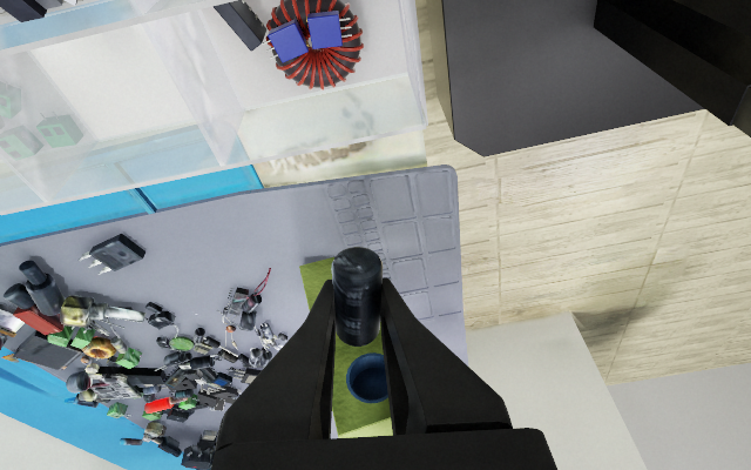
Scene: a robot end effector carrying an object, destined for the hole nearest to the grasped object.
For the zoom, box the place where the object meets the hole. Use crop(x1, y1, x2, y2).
crop(270, 220, 490, 440)
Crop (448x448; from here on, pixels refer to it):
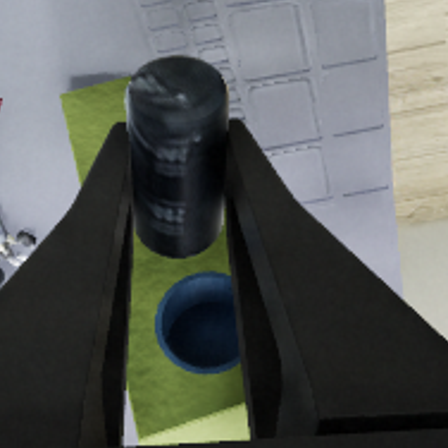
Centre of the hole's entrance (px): [207, 320]
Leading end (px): [178, 225]
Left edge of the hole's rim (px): [160, 328]
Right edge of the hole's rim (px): [254, 312]
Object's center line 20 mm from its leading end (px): [177, 161]
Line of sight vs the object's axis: 37°
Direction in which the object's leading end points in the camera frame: [-0.02, 0.77, 0.63]
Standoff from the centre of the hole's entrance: 15.7 mm
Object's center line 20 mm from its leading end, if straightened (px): [169, 169]
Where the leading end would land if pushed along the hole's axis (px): [184, 263]
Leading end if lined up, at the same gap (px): [203, 284]
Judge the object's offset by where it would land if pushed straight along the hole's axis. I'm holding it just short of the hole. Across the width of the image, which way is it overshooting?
To the left.
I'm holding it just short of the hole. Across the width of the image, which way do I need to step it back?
To the right.
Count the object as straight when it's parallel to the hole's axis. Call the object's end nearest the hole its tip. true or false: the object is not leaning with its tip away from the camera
true
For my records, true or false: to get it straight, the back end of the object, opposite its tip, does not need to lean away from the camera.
True
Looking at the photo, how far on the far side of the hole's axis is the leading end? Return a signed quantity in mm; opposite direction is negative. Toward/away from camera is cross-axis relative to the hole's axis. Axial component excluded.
14.4
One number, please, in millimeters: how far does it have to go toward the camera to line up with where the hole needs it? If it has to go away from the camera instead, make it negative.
+14.4 mm
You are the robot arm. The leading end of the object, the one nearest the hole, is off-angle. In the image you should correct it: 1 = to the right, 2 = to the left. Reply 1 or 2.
1
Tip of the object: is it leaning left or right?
Left.
